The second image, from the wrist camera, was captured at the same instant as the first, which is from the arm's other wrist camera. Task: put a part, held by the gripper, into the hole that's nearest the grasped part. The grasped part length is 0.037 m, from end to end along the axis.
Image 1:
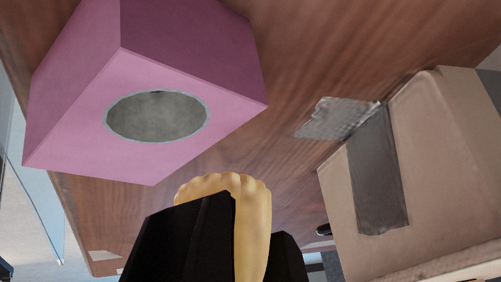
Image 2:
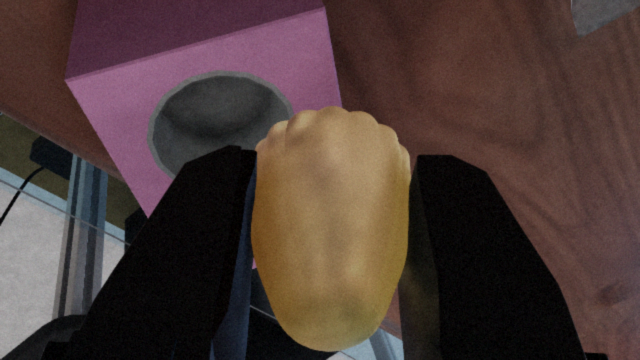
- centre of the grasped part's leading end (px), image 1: (223, 198)
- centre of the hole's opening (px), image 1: (157, 119)
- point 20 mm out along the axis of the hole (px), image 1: (161, 174)
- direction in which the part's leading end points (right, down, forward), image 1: [-0.06, -0.75, 0.66]
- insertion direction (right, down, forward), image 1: [-0.16, -0.88, 0.45]
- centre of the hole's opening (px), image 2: (223, 135)
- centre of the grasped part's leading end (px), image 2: (328, 172)
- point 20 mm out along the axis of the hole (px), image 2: (234, 193)
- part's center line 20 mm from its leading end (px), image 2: (328, 247)
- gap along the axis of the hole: 27.4 mm
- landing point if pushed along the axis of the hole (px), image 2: (298, 95)
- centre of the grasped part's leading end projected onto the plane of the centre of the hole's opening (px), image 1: (213, 126)
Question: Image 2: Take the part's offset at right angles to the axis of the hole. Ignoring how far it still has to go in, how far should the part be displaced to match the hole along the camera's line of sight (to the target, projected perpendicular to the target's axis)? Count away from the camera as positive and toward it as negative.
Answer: +5.6 mm
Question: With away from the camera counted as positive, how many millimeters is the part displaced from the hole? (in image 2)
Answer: -5.6 mm
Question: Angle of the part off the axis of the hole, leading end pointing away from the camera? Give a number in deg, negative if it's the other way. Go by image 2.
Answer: +6
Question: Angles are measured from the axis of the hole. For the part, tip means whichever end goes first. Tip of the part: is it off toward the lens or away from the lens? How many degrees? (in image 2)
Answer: Away from the lens, 6°
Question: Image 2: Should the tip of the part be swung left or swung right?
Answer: It should be swung left.
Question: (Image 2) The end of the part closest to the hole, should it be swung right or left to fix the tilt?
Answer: It should be swung left.
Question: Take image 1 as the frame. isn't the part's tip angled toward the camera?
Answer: no
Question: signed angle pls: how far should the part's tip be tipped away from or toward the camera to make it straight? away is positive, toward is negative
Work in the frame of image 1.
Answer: -14°
